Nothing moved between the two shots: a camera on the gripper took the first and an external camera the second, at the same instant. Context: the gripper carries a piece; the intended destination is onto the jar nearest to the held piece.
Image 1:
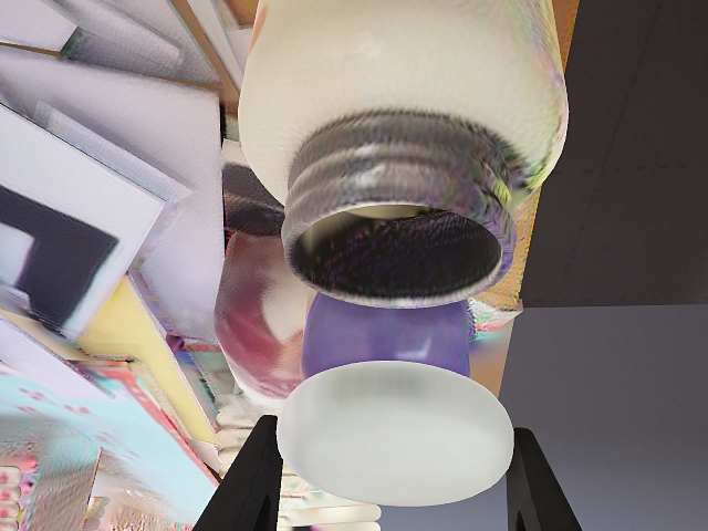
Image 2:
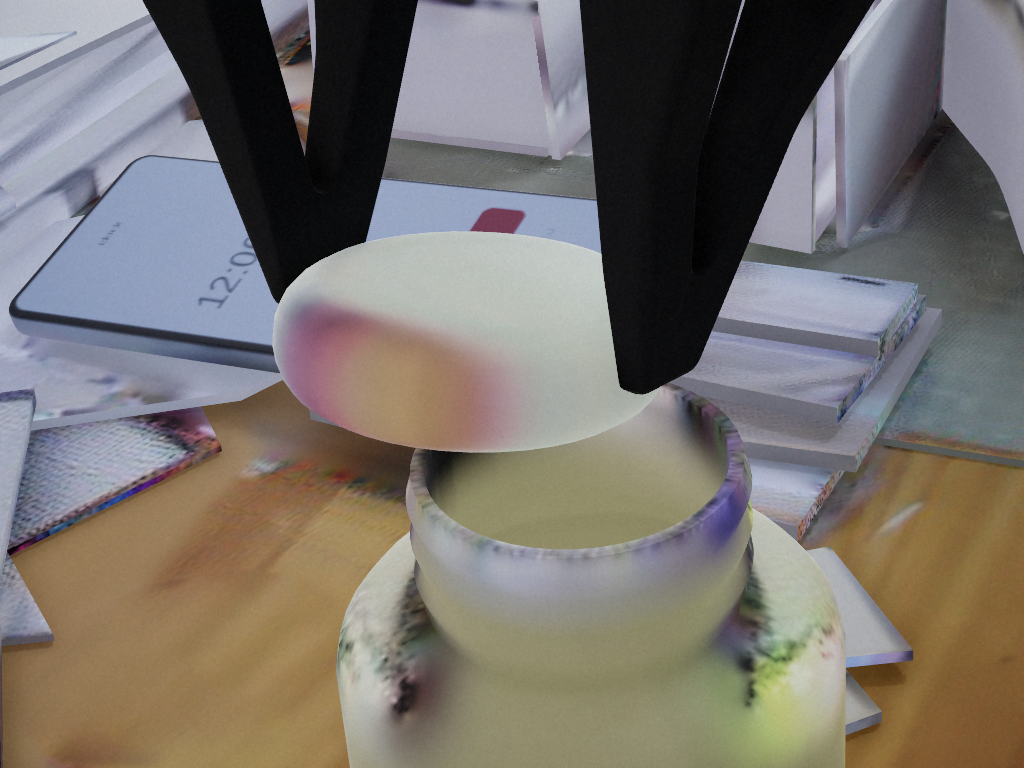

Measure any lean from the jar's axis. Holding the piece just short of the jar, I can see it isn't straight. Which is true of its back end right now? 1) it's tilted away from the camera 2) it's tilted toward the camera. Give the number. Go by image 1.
2
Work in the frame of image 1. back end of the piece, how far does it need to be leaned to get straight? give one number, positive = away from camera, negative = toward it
+12°
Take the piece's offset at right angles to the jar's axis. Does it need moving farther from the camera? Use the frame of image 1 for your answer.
No.
